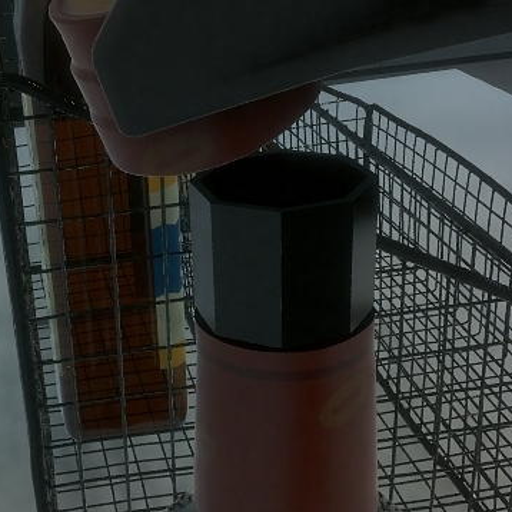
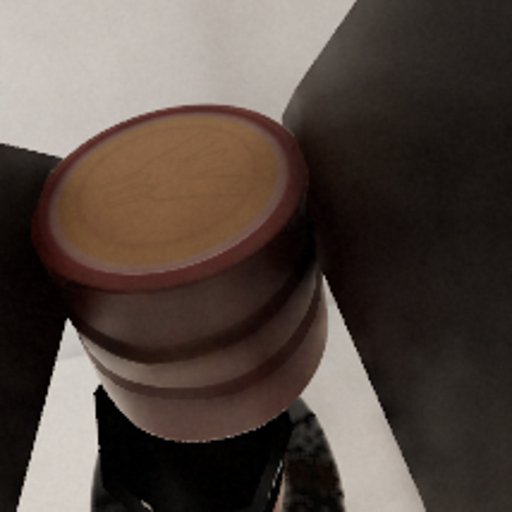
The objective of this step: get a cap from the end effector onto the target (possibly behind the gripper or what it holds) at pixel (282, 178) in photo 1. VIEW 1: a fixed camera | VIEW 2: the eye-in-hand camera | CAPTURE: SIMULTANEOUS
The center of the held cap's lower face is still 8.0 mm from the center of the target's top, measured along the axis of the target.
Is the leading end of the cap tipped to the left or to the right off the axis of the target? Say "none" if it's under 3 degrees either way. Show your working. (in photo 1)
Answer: Leading end at (216, 123)
10 mm back along its center line: (193, 61)
If it were straight, that would be at (214, 53)
The difference has a component of 20.4 px to the left
At about 7.22 px/mm, that's 20.4 / 7.22 = 2.8 mm
Its top leans asin(2.8 / 10) = 16° that way, so its leading end points to the right
Answer: Right

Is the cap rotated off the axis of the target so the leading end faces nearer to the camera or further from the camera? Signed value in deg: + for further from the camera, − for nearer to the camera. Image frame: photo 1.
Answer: 10

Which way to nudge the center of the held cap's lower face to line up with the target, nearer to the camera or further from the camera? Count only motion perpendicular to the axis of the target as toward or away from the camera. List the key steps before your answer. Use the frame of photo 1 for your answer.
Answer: Photo 1: leading end at (216, 123), target at (282, 178)
Photo 2: leading end at (207, 317), target at (189, 409)
Let g be the gap along the axis, d the offset away from photo 1's camera, and s the offset to the right in photo 1
s ≈ -9.2 mm
In photo 1 it looks 8.2 mm out along the axis: 0.94 g + 0.33 d + 0.01 s = 8.2
In photo 2 it looks 6.1 mm across the axis (right is positive): 0.89 d - 0.45 s = 6.1
Solving: g = 8.0 mm, d = 2.2 mm
Answer: Nearer

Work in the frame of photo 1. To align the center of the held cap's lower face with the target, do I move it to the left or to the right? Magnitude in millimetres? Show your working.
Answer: Leading end at (216, 123), target at (282, 178)
Gap along the axis ≈ 8.0 mm
Pushed straight on, it lands at (218, 175)
Its miss has a component of 63.5 px to the left
Scale that way ≈ 6.91 px/mm
Offset = 63.5 / 6.91 = 9.2 mm
Answer: Right, 9.2 mm
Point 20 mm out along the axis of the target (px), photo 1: (281, 37)
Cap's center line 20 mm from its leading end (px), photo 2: (173, 204)
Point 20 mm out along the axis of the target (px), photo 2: (174, 364)
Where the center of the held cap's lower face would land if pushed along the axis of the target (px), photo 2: (210, 337)

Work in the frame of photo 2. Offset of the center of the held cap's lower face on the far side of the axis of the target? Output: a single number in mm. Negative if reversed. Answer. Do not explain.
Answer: 8.0

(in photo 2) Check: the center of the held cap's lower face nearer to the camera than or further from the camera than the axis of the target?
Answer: Further
